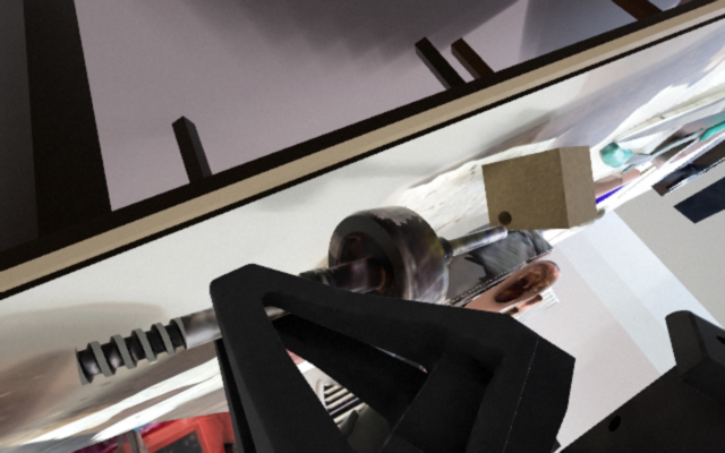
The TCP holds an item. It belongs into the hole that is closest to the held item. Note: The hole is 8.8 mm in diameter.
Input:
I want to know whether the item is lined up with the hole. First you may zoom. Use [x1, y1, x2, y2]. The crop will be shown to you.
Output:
[460, 190, 580, 310]
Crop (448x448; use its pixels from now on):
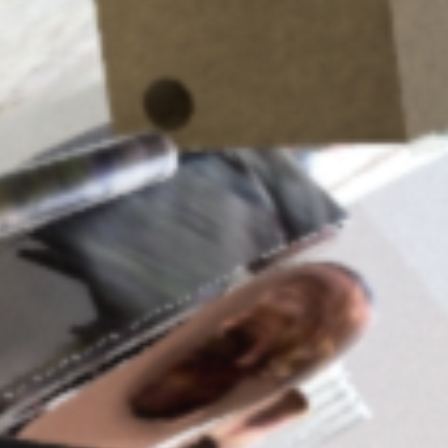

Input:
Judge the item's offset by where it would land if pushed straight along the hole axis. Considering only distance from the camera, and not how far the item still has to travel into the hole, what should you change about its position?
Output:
Move it farther from the camera

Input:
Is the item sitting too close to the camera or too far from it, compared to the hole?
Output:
Too close

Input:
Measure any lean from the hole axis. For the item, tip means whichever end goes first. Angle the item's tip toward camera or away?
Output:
toward
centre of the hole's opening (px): (167, 104)
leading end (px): (154, 154)
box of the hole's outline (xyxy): [143, 77, 193, 131]
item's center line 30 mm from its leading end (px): (46, 189)
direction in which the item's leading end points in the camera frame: [0.76, -0.15, 0.63]
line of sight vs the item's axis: 29 deg
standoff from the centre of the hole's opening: 14.8 mm
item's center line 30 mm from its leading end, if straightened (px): (30, 193)
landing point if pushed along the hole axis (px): (208, 137)
